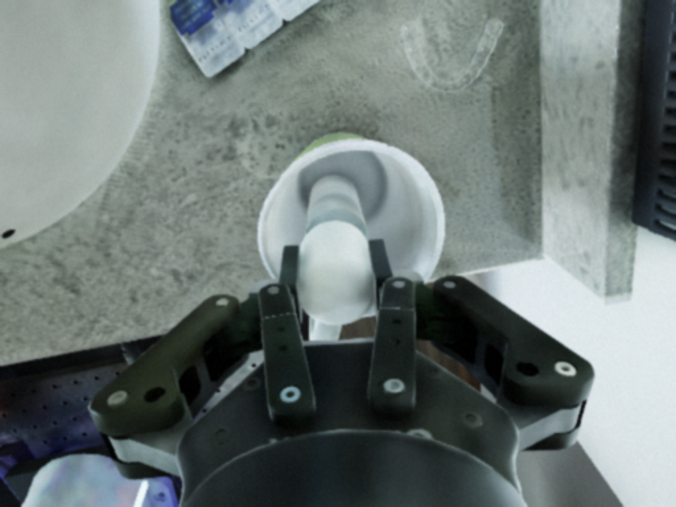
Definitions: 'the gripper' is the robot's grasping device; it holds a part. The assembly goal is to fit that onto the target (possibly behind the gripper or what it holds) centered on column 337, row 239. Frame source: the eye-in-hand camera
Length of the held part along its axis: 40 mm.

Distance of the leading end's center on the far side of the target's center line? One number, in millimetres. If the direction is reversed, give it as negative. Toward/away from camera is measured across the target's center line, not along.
-0.5
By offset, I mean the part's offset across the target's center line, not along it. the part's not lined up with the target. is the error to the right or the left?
to the left
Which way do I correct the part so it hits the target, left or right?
right
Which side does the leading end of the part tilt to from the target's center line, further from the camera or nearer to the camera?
nearer
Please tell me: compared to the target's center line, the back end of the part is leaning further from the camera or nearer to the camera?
further
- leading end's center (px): [334, 252]
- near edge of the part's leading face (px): [331, 220]
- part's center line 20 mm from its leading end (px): [335, 271]
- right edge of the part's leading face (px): [368, 249]
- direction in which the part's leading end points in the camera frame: [-0.04, -0.45, 0.89]
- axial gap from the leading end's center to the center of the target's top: 17.8 mm
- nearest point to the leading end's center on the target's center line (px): [338, 252]
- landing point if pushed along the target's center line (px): [333, 239]
